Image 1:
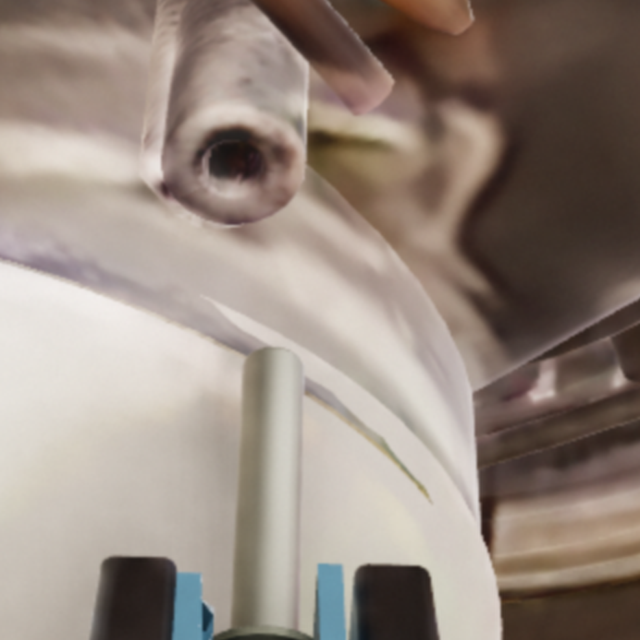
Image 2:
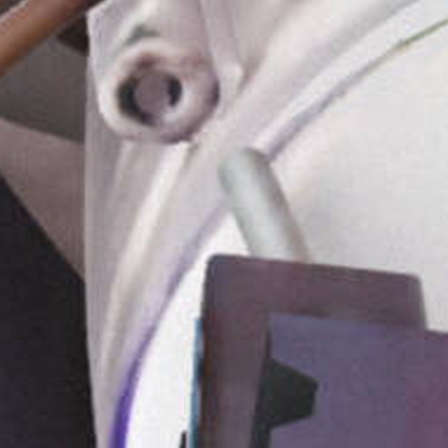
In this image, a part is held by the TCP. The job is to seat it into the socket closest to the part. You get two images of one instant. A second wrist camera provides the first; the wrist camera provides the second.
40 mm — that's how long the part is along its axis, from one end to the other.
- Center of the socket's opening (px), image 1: (232, 168)
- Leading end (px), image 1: (273, 363)
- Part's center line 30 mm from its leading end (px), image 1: (264, 625)
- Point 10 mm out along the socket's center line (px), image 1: (226, 228)
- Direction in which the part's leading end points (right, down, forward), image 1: [0.02, -0.77, 0.63]
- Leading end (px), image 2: (241, 166)
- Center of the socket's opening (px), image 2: (159, 97)
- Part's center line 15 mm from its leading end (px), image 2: (277, 247)
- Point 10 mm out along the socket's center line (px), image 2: (167, 144)
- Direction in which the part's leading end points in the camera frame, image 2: [-0.27, -0.53, 0.81]
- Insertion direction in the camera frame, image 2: [-0.15, -0.55, 0.82]
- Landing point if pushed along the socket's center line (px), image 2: (218, 62)
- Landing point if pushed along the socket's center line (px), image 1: (283, 223)
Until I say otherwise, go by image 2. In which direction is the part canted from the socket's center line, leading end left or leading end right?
Left
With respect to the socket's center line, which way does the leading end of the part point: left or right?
Left
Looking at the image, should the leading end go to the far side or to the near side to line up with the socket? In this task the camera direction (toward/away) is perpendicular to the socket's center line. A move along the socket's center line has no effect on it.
Far side
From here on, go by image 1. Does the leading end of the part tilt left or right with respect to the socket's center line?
Left
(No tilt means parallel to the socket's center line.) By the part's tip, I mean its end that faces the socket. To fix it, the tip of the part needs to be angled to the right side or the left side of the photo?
It needs to be angled to the right side.
